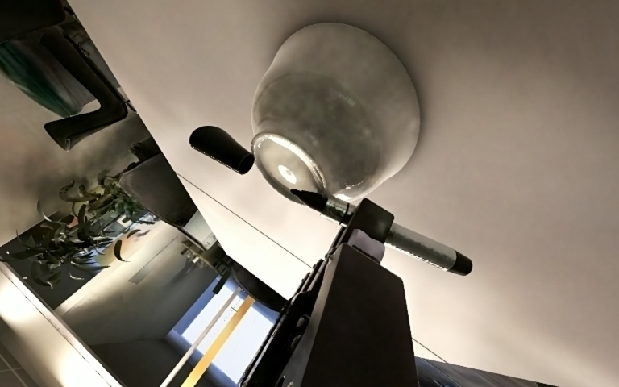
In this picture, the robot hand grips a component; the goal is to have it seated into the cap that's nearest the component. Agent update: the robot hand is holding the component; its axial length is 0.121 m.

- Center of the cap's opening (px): (246, 164)
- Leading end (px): (290, 190)
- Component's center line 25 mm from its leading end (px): (326, 205)
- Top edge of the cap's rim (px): (252, 155)
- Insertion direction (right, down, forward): [-0.85, -0.50, 0.20]
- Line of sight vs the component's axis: 85°
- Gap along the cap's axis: 33.2 mm
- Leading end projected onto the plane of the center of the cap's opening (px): (248, 165)
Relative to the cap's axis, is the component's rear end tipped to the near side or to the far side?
Far side
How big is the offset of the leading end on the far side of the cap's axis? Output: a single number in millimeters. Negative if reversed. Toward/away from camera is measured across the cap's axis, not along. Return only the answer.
+3.3
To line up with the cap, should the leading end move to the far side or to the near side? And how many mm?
3.3 mm to the near side
